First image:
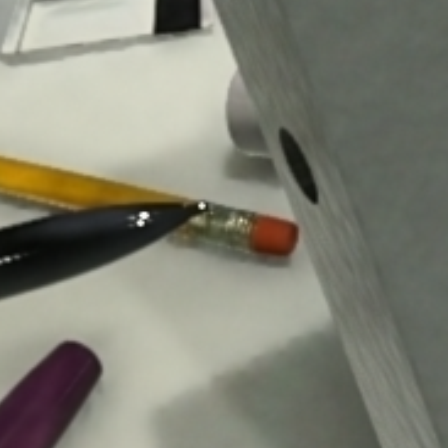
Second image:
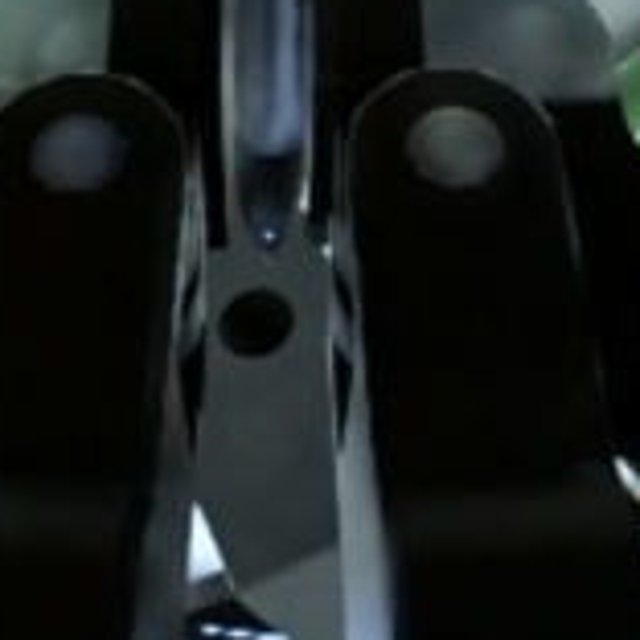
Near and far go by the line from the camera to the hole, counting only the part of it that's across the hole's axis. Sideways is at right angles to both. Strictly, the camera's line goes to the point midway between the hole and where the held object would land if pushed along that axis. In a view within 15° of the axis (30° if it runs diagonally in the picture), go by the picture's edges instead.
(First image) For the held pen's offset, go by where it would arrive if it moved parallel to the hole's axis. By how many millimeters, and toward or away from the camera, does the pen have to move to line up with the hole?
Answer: 5.7 mm toward the camera.
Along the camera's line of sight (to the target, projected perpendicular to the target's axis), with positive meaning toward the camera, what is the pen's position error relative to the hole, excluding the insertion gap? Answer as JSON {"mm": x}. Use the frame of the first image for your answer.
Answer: {"mm": -5.7}
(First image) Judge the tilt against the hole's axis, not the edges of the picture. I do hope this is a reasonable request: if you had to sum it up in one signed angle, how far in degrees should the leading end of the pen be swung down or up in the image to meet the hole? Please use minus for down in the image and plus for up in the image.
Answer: +9°
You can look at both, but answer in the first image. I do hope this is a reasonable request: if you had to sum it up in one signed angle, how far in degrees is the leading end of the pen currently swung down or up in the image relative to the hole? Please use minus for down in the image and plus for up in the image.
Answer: -9°
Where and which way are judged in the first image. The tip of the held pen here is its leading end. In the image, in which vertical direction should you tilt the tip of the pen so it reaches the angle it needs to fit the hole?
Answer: Up
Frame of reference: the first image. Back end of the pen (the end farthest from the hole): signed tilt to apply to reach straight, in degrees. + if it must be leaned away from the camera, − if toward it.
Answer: -11°
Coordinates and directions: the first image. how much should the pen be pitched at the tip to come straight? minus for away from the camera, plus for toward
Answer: -11°
